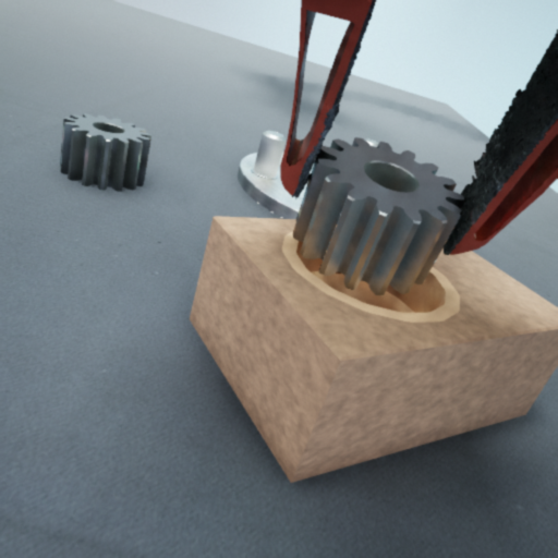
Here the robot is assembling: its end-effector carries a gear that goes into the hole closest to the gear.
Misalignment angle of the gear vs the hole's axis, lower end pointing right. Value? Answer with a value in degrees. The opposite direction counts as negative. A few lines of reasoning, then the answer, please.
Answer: Lower end at (360, 248)
20 mm back along its center line: (384, 192)
If it were straight, that would be at (383, 186)
The difference has a component of 3.0 px right
At about 3.57 px/mm, that's 3.0 / 3.57 = 0.8 mm
Its back end leans asin(0.8 / 20) = 2° that way, so its lower end points left
=> -2

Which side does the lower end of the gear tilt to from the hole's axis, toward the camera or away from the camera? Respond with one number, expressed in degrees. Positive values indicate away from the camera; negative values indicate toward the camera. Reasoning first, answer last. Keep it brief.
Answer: If it were straight, the gear would be seen about 69° from end-on
It's seen about 57° from end-on
Its back end leans 69 - 57 = 12° toward the camera, so its lower end points away from the camera
=> +12

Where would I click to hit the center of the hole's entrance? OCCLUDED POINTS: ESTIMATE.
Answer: (371, 268)

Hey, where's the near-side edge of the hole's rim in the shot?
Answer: (359, 301)

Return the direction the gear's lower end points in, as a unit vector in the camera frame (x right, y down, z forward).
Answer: [-0.24, 0.74, 0.63]

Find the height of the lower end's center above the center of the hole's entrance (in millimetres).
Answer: 5.4

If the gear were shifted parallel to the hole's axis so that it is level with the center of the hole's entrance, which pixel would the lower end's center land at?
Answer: (354, 263)

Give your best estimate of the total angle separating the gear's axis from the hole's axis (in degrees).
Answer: 12
